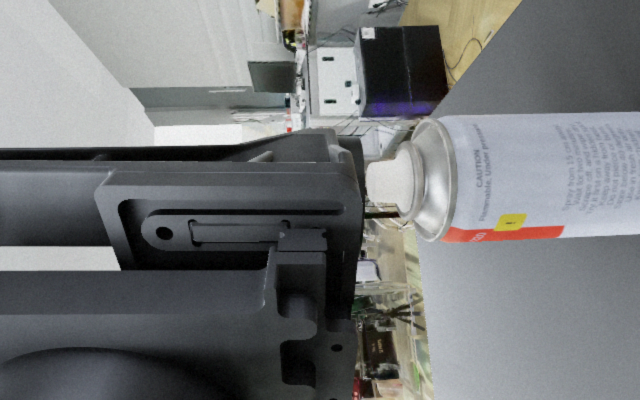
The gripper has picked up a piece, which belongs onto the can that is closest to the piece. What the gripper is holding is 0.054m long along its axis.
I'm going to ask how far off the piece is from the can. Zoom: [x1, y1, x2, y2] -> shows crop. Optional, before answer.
[260, 100, 440, 280]
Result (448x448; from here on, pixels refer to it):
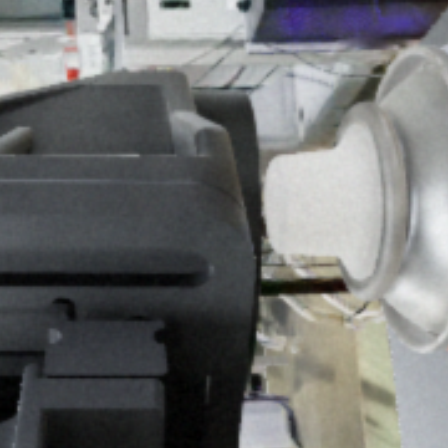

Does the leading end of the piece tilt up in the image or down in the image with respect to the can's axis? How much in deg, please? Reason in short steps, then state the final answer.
Leading end at [240, 244]
10 mm back along its center line: [182, 243]
If it were straight, that would be at [182, 246]
The difference has a component of 2.8 px up in the image
At about 5.81 px/mm, that's 2.8 / 5.81 = 0.5 mm
Its back end leans asin(0.5 / 10) = 3° that way, so its leading end points down in the image
Answer: 3° down

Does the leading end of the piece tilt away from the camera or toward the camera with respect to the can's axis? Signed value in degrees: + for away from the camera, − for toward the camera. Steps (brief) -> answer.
If it were straight, the piece would be seen about 80° from end-on
It's seen about 83° from end-on
Its back end leans 83 - 80 = 3° away from the camera, so its leading end points toward the camera
Answer: -3

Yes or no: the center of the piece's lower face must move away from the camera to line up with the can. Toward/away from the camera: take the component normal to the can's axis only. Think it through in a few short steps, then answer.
Leading end at [240, 244], can at [273, 205]
Gap along the axis ≈ 4.3 mm
Pushed straight on, it lands at [265, 243]
Its miss has a component of 9.3 px away from the camera
Scale that way ≈ 1.22 px/mm
Offset = 9.3 / 1.22 = 7.6 mm
Answer: No

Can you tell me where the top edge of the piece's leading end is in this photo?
[242, 92]

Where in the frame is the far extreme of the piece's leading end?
[224, 242]
